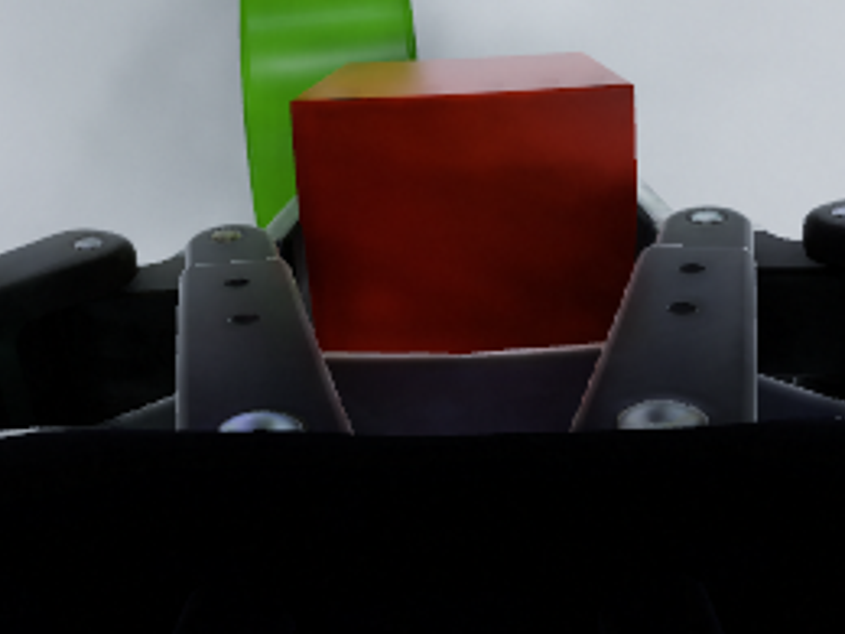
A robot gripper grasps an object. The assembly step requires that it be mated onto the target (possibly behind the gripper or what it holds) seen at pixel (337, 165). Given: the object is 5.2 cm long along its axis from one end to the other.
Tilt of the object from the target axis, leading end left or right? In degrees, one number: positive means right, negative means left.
11
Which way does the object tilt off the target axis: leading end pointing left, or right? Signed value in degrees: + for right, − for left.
11
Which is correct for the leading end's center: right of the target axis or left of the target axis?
Right
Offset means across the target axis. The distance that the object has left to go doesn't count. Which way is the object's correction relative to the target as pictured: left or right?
Left
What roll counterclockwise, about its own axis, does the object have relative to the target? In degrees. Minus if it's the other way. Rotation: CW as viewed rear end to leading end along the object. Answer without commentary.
-1
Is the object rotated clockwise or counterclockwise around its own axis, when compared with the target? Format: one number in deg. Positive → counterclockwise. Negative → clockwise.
-1
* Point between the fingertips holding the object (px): (470, 220)
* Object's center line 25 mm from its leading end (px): (469, 207)
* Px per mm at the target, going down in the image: 4.3
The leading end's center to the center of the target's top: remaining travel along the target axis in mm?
Hard to tell from nearly end-on: roughly 0 to 15 mm. A look from the side would help.
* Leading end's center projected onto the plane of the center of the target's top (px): (461, 162)
